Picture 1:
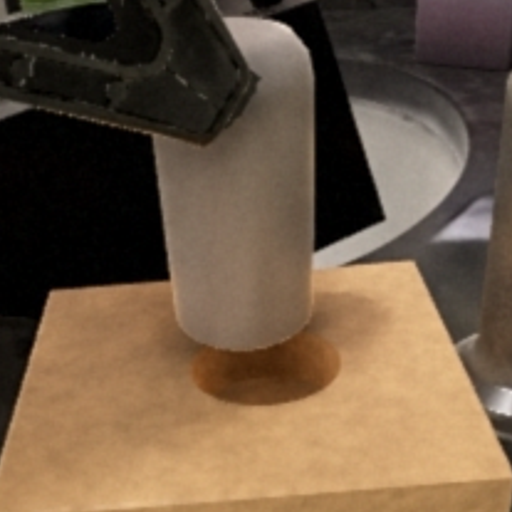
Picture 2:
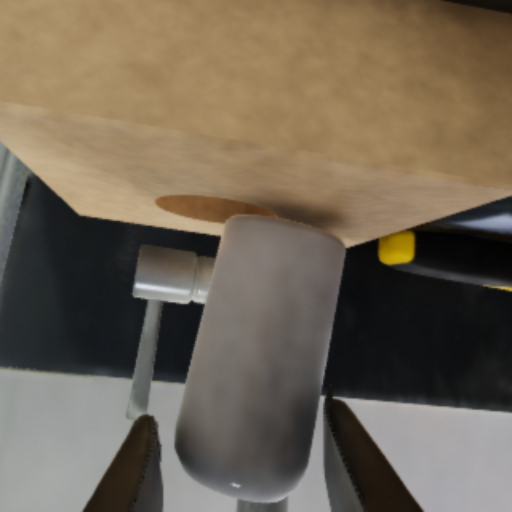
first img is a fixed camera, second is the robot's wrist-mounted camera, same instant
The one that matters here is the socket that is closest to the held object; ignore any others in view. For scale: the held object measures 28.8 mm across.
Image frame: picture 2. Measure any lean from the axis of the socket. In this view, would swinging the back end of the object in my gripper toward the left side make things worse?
Yes

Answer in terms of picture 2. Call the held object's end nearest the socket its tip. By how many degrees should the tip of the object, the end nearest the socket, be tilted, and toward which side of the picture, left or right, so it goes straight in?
6° to the left

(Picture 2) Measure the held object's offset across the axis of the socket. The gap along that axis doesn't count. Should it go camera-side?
No.

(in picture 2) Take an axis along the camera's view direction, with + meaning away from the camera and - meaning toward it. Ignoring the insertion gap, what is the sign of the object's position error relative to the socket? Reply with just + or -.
-

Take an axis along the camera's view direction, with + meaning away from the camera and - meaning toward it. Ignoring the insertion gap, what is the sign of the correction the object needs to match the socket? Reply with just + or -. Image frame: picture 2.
+

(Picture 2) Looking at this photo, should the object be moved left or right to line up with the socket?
It should be moved left.
